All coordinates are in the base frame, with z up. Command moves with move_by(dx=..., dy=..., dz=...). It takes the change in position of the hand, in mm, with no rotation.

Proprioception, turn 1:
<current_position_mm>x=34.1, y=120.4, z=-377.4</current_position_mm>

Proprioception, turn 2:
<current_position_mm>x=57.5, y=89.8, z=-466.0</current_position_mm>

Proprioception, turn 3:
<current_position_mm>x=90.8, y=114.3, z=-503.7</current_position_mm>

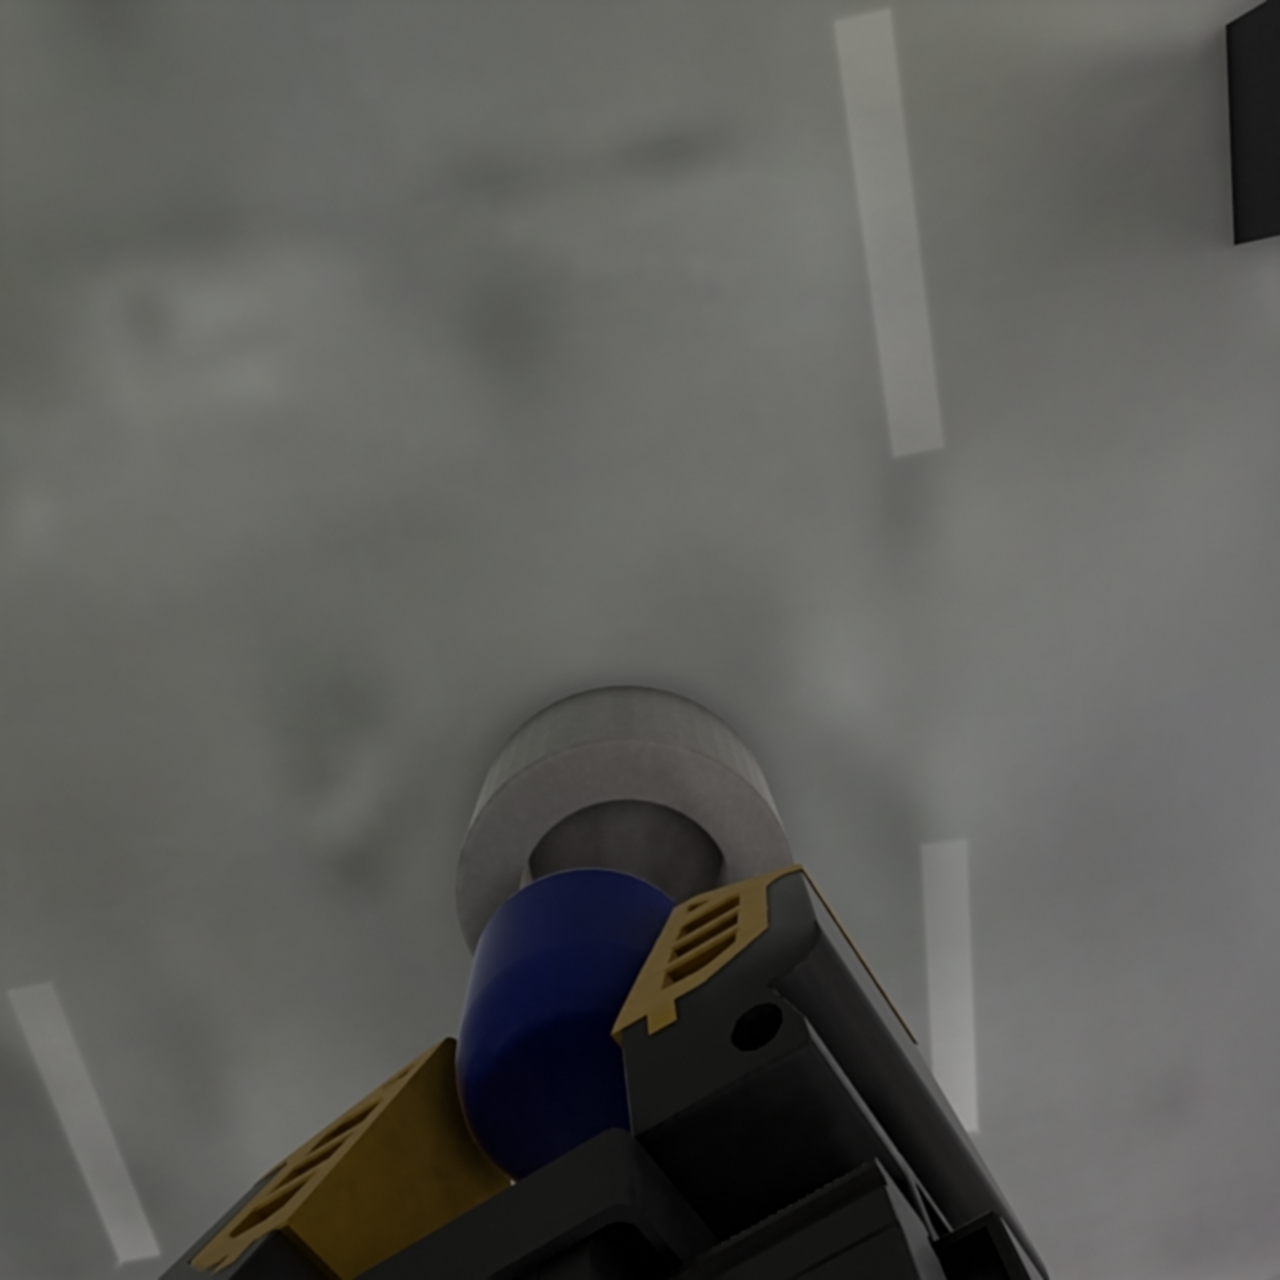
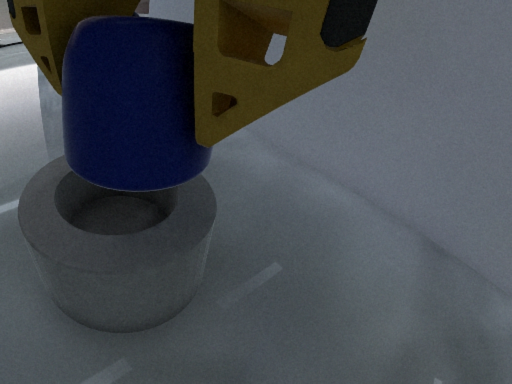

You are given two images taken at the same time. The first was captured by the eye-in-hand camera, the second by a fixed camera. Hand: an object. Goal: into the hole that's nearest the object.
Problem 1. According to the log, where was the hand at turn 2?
x=57.5, y=89.8, z=-466.0
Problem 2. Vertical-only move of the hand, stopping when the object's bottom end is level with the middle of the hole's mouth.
move_by(dx=0.0, dy=0.0, dz=-16.7)
